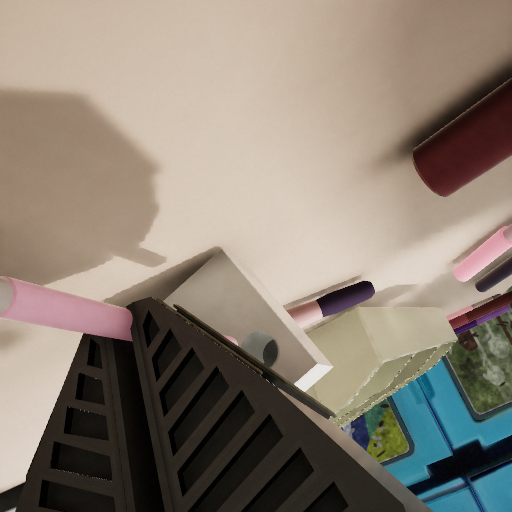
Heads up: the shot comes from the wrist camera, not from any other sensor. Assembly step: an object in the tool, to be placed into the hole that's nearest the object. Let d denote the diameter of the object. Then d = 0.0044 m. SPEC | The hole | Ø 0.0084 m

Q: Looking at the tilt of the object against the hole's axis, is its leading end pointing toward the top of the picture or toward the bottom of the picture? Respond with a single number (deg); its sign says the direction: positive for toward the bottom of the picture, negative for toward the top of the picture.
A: 0.6

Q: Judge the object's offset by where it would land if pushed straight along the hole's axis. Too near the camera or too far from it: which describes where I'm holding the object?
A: Too far from it.

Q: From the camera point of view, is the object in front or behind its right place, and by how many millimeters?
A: Behind, 4.8 mm

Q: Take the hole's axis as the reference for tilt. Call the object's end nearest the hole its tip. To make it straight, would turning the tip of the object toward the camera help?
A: No

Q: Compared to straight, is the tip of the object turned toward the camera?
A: Yes

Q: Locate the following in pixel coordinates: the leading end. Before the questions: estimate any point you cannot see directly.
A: (229, 347)

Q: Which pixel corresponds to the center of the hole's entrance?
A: (259, 351)

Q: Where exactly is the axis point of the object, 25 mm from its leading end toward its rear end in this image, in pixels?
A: (171, 334)

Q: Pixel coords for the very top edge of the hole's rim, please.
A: (262, 331)

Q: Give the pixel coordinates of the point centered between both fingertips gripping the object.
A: (170, 346)

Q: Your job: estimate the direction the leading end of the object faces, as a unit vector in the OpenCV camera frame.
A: [0.34, 0.24, 0.91]

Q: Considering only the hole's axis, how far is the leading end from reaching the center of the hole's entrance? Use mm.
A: Unclear when looking along the axis: about 3 to 16 mm. A look from the side would help.

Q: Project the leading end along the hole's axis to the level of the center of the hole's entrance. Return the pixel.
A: (237, 348)

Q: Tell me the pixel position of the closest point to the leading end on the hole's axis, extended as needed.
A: (252, 349)
